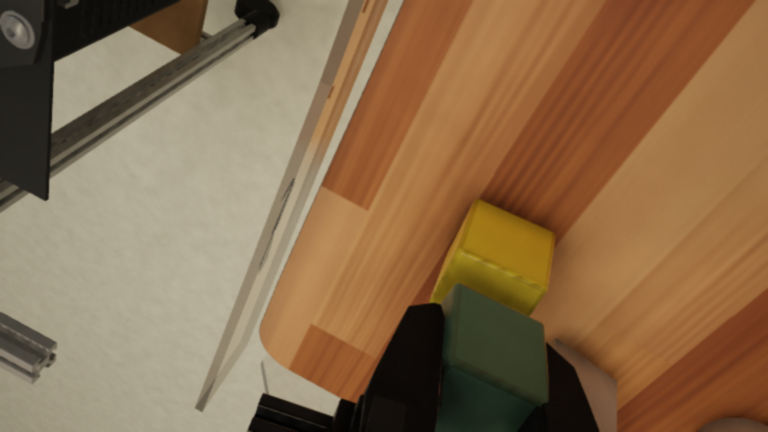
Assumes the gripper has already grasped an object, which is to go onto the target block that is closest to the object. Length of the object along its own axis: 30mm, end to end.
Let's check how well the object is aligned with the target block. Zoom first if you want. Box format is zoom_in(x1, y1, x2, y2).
zoom_in(340, 142, 630, 432)
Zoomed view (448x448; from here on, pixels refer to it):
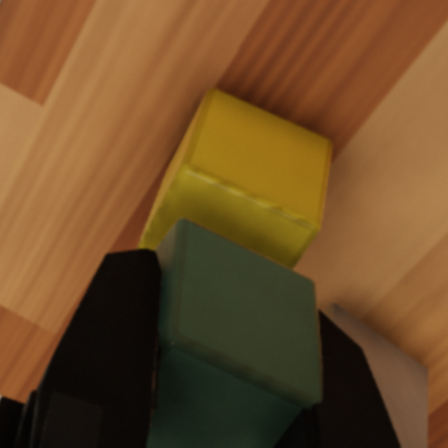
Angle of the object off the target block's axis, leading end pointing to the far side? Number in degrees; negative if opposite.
+1
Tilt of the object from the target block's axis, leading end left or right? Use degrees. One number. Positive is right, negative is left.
-8
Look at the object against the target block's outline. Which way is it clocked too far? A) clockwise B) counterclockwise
A
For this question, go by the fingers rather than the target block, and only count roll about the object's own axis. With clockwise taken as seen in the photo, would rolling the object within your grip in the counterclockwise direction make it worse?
No
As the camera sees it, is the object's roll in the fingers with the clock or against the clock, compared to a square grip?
with the clock
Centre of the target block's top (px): (222, 245)
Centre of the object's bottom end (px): (210, 293)
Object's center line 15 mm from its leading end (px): (205, 355)
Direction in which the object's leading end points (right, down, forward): [0.17, -0.56, 0.81]
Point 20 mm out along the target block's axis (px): (202, 318)
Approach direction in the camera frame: [0.31, -0.54, 0.78]
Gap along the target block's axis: 13.6 mm
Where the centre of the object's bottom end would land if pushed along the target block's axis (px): (223, 245)
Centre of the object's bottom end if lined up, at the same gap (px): (209, 293)
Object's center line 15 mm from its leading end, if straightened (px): (193, 353)
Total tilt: 8°
